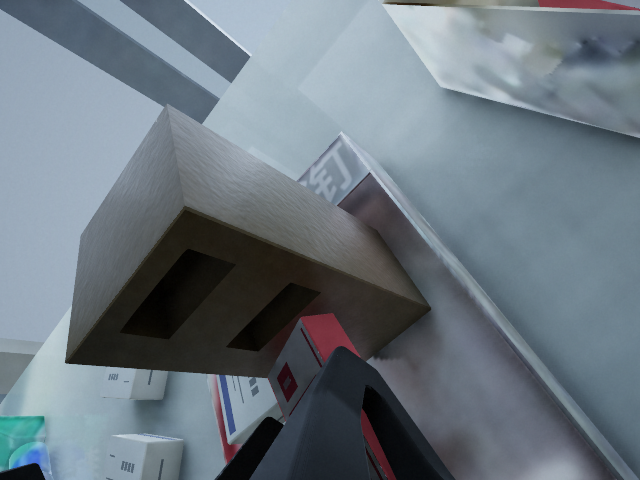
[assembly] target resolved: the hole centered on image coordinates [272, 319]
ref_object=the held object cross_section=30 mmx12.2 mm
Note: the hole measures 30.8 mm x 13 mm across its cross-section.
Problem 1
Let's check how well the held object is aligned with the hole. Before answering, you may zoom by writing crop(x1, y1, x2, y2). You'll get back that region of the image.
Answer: crop(160, 210, 380, 430)
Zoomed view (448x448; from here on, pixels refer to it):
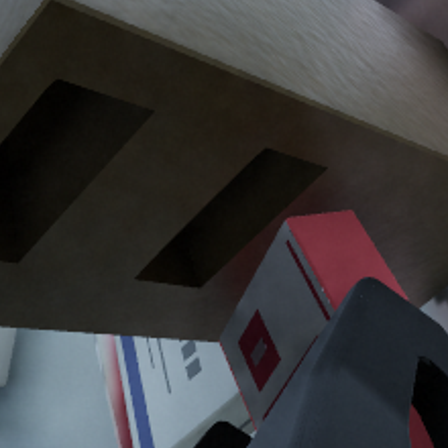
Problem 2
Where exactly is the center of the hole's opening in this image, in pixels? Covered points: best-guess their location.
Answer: (229, 223)
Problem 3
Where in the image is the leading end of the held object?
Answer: (282, 276)
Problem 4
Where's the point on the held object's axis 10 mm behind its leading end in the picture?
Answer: (310, 331)
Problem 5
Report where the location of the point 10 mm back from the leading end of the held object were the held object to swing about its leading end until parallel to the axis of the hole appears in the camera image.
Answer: (303, 335)
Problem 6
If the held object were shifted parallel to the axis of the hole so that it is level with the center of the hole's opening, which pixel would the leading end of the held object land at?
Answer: (274, 254)
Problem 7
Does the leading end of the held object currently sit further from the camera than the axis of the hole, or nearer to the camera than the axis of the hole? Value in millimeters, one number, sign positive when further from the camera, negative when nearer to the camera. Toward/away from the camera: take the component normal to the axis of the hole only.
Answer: 13.0
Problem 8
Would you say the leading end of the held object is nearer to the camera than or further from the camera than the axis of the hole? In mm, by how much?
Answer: further, 13.0 mm
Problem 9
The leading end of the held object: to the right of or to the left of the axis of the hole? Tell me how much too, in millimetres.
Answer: right, 4.9 mm
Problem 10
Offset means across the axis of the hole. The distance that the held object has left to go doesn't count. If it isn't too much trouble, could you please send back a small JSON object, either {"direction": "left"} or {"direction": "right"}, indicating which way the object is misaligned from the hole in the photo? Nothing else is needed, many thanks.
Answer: {"direction": "right"}
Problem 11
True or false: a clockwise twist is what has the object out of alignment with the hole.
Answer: False
